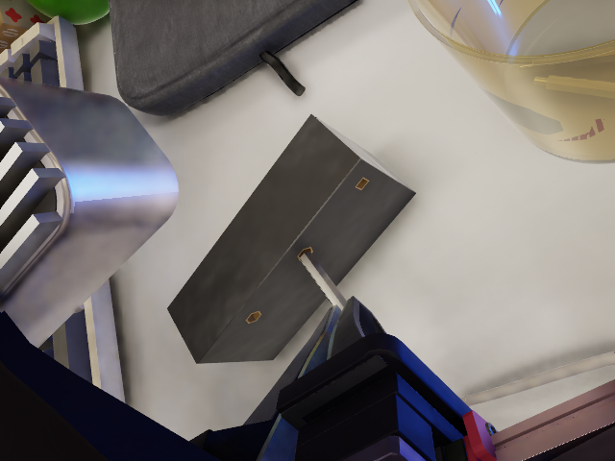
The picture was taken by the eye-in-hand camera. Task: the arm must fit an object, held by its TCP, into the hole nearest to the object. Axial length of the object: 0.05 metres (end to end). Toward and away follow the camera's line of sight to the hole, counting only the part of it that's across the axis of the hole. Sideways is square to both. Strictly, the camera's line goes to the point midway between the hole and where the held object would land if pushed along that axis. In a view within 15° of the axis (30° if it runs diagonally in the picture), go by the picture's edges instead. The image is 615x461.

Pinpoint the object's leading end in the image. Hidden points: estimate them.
[305, 256]
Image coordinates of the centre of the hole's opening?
[305, 253]
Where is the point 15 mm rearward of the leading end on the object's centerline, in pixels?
[326, 284]
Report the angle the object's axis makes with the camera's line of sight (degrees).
60
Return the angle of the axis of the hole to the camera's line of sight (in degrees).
59
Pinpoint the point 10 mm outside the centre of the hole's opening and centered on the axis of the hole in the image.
[319, 271]
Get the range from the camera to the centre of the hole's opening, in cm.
18.8 cm
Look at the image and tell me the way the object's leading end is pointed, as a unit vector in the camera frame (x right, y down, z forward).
[-0.51, -0.67, 0.54]
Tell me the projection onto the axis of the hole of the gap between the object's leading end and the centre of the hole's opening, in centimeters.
0.26
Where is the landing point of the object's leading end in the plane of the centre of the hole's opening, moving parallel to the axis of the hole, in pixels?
[301, 251]
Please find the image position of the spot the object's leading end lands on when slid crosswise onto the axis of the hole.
[309, 258]
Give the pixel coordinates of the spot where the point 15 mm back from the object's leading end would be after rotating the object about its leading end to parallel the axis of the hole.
[327, 282]
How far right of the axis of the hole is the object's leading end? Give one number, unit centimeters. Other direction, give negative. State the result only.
-0.05
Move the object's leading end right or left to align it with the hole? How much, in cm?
0.05 cm right
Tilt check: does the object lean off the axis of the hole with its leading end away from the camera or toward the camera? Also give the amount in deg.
1 deg toward
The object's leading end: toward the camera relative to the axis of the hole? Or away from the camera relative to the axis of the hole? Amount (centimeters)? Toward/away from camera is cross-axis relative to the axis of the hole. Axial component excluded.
0.30 cm toward
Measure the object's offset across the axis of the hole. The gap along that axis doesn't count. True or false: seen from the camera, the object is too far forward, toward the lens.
True
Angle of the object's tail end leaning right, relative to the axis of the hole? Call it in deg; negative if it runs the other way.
-3
